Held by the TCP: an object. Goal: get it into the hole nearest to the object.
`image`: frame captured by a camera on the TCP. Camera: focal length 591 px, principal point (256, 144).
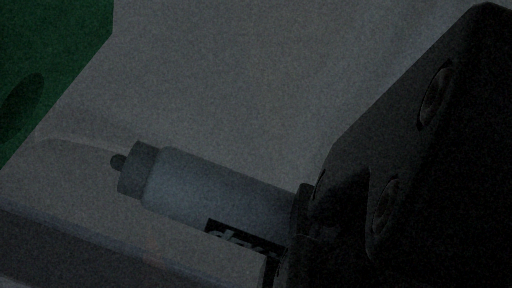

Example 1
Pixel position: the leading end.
(110, 159)

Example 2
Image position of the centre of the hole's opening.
(19, 108)

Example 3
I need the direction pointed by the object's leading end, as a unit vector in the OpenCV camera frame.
[-0.93, -0.36, -0.01]

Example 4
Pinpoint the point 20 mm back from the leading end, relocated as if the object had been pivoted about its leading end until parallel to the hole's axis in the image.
(178, 197)

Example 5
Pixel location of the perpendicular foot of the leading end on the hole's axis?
(108, 157)

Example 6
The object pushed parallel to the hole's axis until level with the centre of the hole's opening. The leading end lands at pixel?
(23, 110)

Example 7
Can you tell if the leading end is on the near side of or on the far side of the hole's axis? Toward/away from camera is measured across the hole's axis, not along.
Far side

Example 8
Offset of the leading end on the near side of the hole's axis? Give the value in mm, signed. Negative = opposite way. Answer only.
-3

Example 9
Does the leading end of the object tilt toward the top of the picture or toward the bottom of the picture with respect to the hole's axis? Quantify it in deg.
8° down

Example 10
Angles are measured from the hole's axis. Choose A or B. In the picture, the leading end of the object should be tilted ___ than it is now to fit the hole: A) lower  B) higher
B
